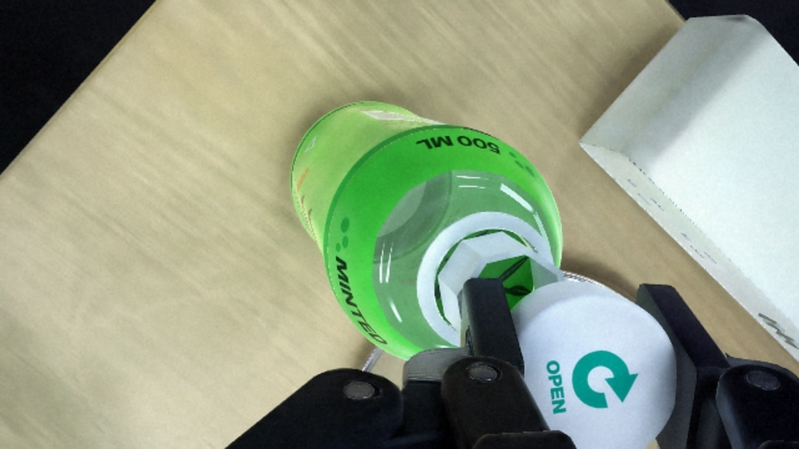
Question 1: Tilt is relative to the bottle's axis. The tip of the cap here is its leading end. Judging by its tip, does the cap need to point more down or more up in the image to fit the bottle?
up

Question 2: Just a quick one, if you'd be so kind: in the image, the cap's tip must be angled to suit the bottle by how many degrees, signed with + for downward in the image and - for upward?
-9°

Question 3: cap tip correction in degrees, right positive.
-11

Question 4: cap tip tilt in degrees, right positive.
11

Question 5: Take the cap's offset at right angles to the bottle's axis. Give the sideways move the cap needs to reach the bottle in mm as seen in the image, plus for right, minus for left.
-7.1 mm

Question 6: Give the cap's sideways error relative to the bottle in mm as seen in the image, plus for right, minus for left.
+7.1 mm

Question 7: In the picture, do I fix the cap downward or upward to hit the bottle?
Fix it upward in the picture.

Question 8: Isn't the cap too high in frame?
No

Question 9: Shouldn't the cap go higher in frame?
Yes
